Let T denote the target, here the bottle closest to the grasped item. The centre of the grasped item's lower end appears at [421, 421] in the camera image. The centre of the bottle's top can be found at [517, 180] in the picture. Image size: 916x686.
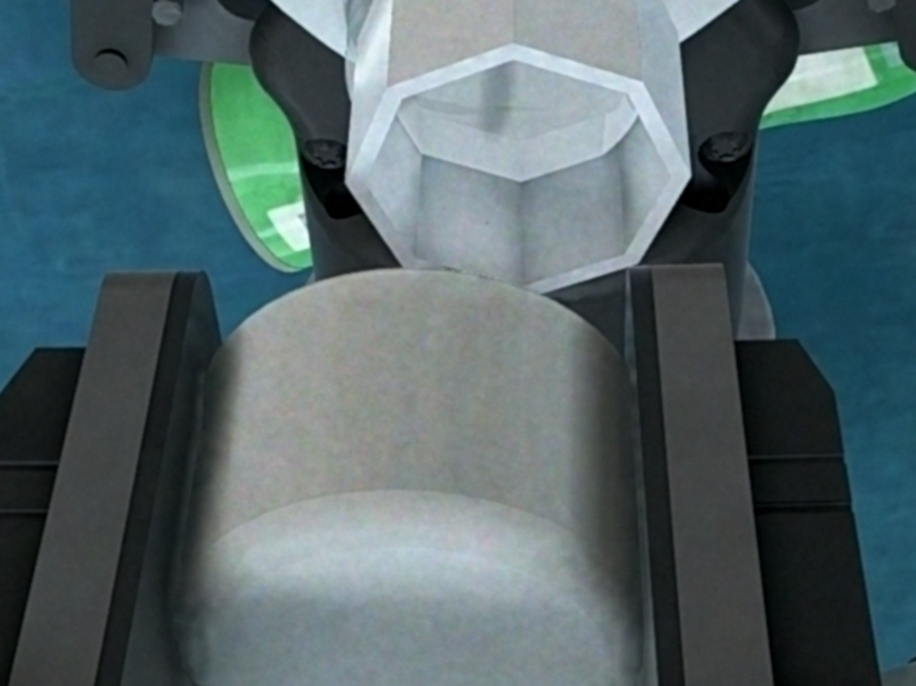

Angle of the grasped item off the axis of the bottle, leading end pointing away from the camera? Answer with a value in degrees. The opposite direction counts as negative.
0
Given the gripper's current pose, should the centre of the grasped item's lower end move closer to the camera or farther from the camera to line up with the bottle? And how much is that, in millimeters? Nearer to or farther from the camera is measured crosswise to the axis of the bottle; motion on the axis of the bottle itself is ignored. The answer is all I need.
7 mm closer
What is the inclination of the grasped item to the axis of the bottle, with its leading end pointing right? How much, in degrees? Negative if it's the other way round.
0
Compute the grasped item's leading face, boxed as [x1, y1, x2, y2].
[201, 265, 643, 554]
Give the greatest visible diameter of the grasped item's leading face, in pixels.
443
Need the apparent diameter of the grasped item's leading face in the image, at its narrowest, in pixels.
287
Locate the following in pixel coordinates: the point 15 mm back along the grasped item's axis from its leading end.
[412, 589]
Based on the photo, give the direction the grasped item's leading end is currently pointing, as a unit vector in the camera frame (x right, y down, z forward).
[0.02, -0.73, 0.69]
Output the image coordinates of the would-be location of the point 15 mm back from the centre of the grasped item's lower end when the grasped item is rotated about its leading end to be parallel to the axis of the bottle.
[414, 589]
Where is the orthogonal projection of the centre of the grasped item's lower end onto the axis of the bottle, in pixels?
[517, 355]
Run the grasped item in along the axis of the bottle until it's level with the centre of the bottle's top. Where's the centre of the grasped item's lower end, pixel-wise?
[429, 246]
